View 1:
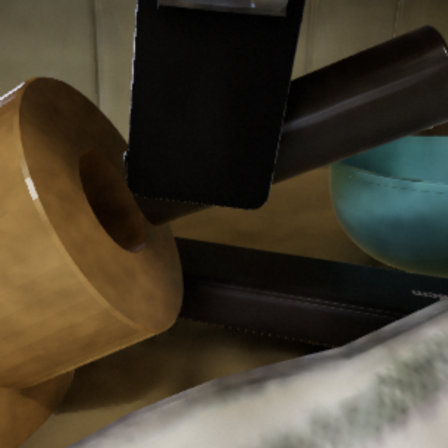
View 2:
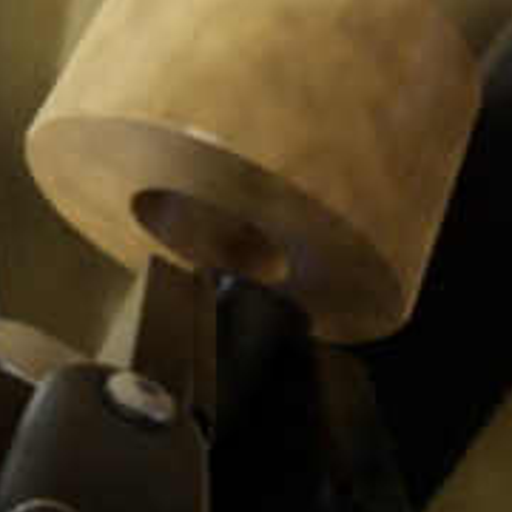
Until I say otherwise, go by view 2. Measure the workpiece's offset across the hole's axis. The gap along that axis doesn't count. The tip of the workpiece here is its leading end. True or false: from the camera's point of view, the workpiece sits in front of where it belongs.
False
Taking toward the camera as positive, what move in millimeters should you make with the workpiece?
2.7 mm
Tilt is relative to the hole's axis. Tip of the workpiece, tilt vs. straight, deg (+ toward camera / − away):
7°
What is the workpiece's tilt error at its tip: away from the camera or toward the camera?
The tip is off by 7° toward the camera.
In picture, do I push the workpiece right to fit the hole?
No
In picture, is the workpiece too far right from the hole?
Yes
